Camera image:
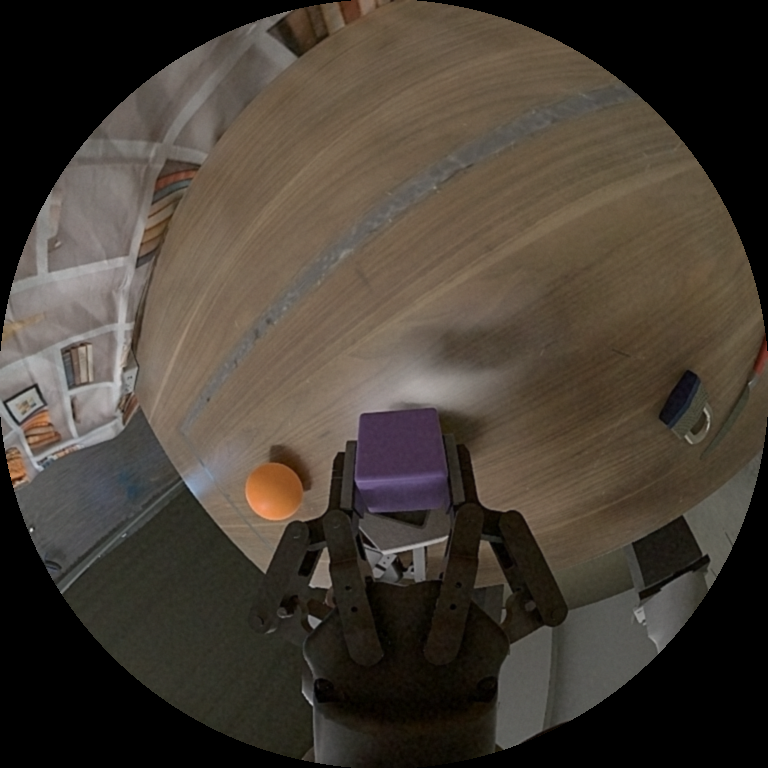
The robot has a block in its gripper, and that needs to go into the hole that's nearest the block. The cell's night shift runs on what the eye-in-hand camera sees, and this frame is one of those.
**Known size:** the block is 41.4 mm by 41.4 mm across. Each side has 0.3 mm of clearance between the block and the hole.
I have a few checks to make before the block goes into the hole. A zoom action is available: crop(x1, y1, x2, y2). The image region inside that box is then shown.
crop(350, 400, 500, 550)
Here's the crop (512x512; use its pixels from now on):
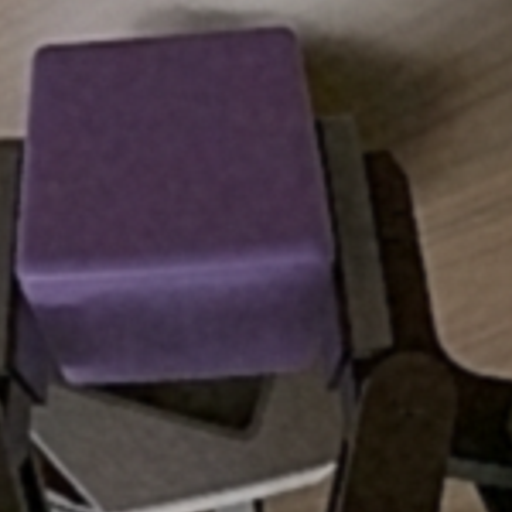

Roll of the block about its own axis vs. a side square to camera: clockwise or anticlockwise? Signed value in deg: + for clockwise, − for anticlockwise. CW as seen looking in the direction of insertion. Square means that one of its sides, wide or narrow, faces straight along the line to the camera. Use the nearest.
+4

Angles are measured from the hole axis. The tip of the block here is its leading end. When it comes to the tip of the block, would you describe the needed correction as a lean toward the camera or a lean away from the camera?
Away

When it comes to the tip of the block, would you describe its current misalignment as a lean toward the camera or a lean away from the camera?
Toward

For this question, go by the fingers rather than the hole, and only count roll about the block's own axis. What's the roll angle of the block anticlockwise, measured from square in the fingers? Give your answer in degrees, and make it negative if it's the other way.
+1

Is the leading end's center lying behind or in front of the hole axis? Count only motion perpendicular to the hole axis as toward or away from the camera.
In front

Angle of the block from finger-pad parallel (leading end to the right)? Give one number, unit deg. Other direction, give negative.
0

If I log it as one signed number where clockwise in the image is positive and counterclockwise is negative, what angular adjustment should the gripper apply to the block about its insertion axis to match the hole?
20°

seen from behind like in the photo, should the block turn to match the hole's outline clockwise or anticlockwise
clockwise

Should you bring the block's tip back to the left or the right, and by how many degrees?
The left, 2°

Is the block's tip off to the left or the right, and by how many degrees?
The right, 2°

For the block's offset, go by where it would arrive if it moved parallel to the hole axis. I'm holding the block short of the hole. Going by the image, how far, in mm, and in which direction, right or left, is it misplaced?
1.7 mm, right

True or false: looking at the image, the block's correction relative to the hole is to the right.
False
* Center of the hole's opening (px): (177, 311)
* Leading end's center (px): (184, 274)
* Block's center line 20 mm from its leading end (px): (177, 216)
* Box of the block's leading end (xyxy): [65, 169, 314, 386]
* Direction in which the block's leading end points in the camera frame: [0.12, 0.74, 0.66]
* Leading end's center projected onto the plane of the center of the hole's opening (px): (186, 323)
